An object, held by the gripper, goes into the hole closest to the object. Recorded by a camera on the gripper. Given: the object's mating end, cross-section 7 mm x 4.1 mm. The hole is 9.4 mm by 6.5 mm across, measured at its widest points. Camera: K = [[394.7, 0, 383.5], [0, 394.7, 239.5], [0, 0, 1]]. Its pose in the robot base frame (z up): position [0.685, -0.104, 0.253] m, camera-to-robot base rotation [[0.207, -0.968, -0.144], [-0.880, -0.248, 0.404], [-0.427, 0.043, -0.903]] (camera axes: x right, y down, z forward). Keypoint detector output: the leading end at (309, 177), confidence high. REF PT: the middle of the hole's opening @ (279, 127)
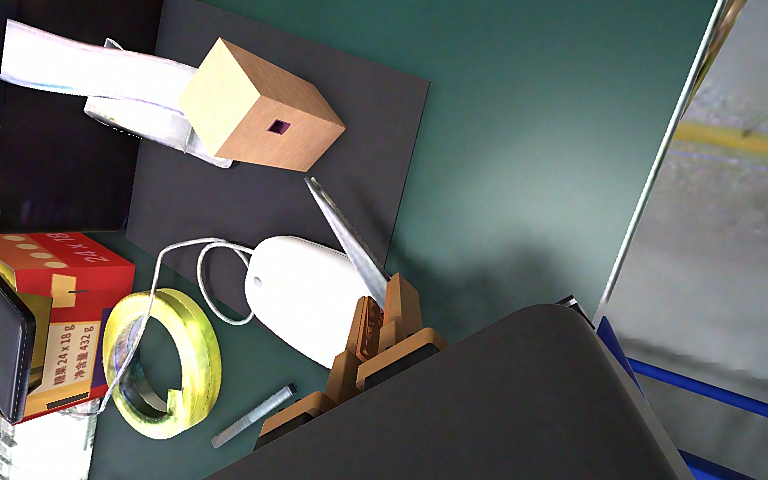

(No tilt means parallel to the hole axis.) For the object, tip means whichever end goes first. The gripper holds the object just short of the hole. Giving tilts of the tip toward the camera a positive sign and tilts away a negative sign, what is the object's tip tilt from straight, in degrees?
+10°
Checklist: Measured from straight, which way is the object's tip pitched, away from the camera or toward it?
The tip is pitched 10° toward the camera.
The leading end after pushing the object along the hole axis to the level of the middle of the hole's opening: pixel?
(273, 126)
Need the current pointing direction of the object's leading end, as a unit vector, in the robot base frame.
[0.68, 0.72, 0.15]
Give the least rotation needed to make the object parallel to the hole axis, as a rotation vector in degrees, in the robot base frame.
[-7, 5, 6]
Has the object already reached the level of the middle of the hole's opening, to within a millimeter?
no
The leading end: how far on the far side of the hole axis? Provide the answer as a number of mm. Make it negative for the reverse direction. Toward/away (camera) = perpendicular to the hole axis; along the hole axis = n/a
-3
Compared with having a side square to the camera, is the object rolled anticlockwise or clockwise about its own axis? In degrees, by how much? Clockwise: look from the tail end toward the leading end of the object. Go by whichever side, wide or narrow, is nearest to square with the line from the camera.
anticlockwise, 25°
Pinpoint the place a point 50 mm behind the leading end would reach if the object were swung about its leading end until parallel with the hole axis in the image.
(370, 265)
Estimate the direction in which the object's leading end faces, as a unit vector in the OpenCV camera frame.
[-0.56, -0.83, 0.06]
